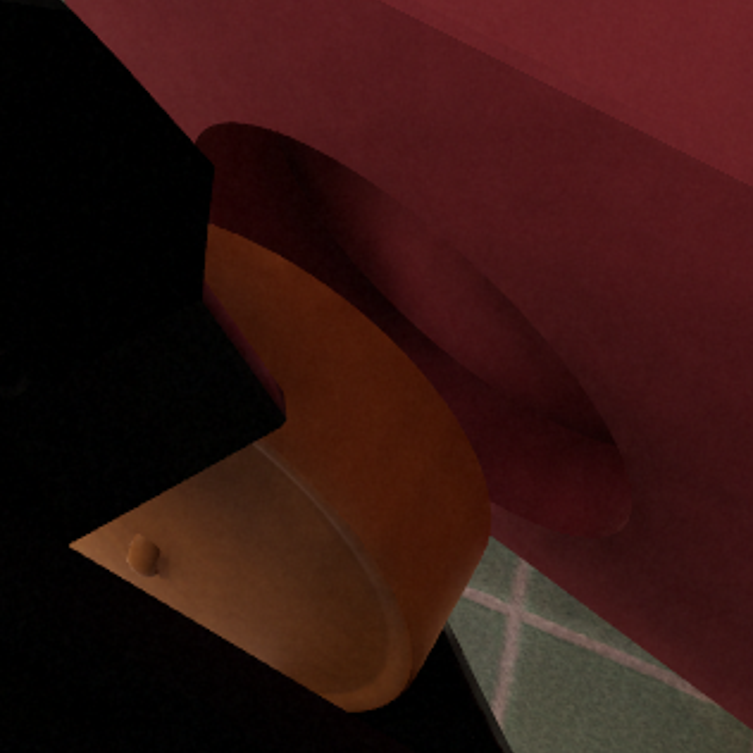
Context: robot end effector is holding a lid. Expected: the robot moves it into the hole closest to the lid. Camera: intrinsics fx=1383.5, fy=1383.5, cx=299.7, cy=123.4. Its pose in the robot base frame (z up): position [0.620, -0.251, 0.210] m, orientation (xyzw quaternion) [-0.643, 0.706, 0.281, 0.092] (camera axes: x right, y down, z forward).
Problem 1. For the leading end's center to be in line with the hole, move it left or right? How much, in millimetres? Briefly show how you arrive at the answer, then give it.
Leading end at (254, 411), hole at (394, 336)
Gap along the axis ≈ 17.3 mm
Pushed straight in, it lands at (350, 309)
Its miss has a component of 50.4 px left
Scale that way ≈ 8.35 px/mm
Offset = 50.4 / 8.35 = 6.0 mm
=> 6.0 mm right
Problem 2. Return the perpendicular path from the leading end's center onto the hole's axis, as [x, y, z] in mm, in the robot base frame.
[-2.2, -6.6, 2.0]
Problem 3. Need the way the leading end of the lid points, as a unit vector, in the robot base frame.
[0.34, -0.13, -0.93]
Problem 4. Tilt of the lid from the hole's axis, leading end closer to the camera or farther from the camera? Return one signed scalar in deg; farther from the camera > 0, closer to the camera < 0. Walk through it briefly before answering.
If it were straight, the lid would be seen about 78° from end-on
It's seen about 62° from end-on
Its back end leans 78 - 62 = 16° closer to the camera, so its leading end points farther from the camera
=> 16
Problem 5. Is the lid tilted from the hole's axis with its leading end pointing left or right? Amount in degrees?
6° left
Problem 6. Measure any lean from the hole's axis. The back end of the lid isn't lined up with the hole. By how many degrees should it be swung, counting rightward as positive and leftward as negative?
-6°
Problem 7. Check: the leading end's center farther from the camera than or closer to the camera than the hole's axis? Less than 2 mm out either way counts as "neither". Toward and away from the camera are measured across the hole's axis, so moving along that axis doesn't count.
Farther
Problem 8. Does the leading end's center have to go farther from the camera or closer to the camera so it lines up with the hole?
Closer
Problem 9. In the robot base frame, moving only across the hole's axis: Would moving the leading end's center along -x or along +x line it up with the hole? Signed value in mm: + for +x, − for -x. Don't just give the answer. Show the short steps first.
Move right ≈ 6.0 mm, along [-0.73, -0.68, -0.06]
Move farther from the camera ≈ -4.1 mm, along [-0.53, 0.62, -0.58]
x: 6.0 × -0.73 + -4.1 × -0.53 = -2.2 mm
=> -2.2
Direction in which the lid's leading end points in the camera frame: [0.52, -0.59, 0.62]
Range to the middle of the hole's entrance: 16.7 cm
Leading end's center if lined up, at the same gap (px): (297, 442)
